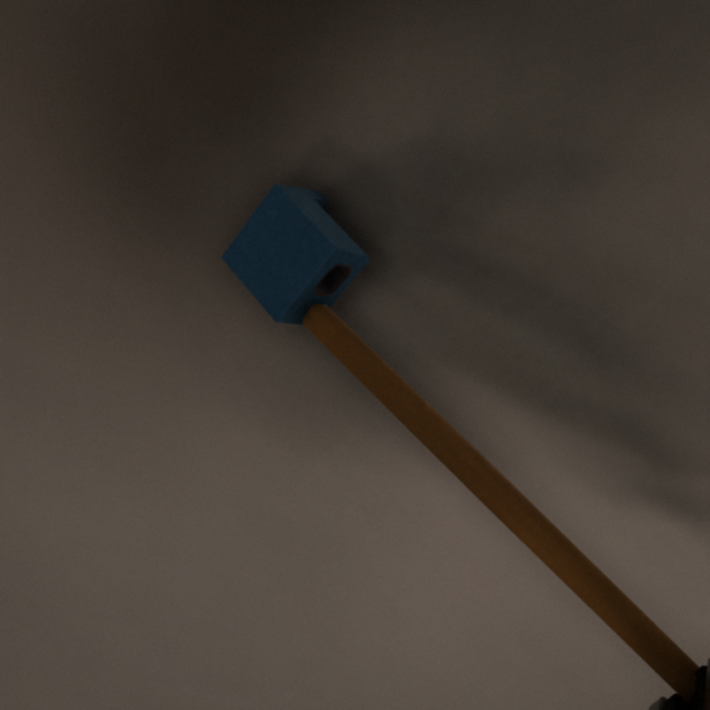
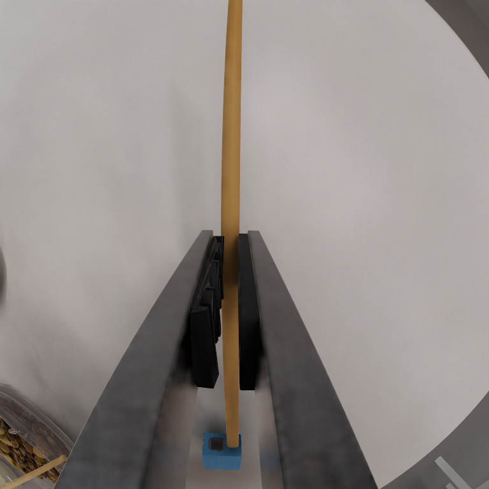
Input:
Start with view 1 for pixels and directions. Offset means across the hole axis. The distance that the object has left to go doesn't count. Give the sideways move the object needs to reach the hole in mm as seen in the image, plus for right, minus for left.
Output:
+9 mm
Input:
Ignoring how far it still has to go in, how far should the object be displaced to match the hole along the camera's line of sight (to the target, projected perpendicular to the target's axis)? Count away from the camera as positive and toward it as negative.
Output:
-3 mm
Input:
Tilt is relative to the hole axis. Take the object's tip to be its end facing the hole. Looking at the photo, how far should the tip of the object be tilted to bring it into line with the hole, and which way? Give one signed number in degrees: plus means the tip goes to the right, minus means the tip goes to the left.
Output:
4°
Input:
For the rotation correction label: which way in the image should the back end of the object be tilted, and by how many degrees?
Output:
Left, 4°
